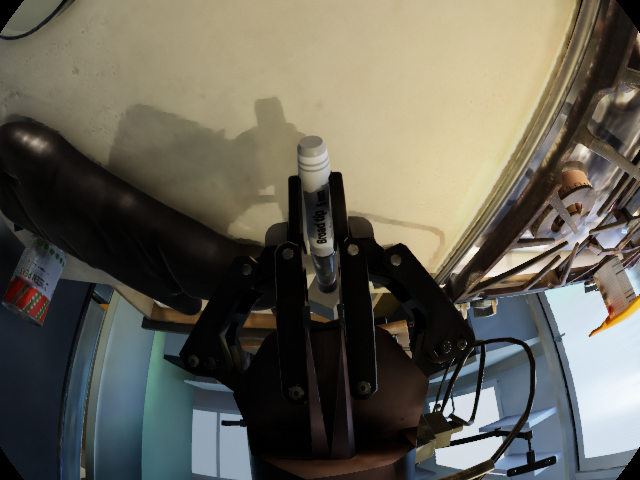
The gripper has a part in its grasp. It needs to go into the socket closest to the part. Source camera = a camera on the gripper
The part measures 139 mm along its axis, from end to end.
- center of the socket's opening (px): (327, 284)
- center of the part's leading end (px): (326, 278)
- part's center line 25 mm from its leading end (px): (324, 264)
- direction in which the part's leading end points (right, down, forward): [0.07, 0.57, 0.82]
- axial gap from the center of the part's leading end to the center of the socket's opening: 26 mm
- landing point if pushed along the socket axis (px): (328, 291)
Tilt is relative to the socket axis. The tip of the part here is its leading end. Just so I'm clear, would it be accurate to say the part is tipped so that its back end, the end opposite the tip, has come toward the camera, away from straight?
Yes
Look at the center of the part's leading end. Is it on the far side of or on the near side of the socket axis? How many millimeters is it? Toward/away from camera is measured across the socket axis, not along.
8 mm to the near side
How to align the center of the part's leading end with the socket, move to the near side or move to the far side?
far side
